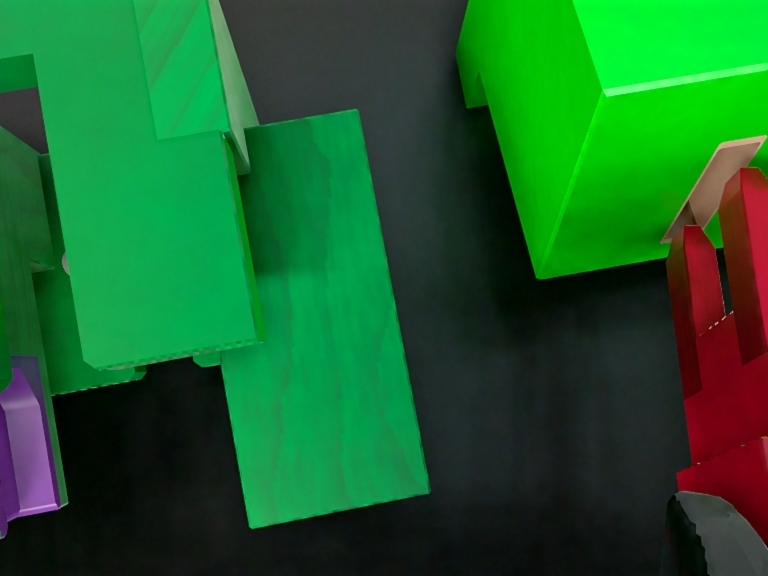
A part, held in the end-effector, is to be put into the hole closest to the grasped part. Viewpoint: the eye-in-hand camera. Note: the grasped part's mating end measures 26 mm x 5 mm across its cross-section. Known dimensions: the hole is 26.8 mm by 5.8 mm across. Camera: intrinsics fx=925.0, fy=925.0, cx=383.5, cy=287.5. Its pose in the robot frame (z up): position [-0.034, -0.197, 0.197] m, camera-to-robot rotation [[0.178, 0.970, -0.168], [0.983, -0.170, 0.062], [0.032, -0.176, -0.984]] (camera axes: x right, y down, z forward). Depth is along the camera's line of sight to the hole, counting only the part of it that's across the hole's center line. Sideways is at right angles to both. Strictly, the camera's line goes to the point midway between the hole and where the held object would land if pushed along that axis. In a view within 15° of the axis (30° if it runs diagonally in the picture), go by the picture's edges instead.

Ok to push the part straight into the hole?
No. Swing the part's back end 10° right, pivoting on its leading end. Roll it 5° counterclockwise, as seen from its back end. Then slide it straight in.

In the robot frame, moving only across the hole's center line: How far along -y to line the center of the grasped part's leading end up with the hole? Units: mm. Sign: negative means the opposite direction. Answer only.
+0.1

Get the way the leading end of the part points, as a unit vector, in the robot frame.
[-0.97, 0.16, -0.17]

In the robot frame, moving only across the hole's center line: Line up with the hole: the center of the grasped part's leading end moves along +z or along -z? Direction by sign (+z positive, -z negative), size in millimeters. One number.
+0.2

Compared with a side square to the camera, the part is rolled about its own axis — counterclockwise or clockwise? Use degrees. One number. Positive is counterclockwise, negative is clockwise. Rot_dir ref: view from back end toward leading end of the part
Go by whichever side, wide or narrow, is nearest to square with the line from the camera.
-27
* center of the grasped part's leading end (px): [712, 204]
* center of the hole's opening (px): [708, 195]
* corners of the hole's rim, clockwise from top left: [719, 148], [761, 141], [699, 233], [663, 239]
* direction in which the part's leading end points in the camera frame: [-0.02, -0.94, 0.34]
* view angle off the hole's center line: 67°
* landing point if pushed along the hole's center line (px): [708, 195]
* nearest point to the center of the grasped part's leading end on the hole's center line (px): [711, 204]
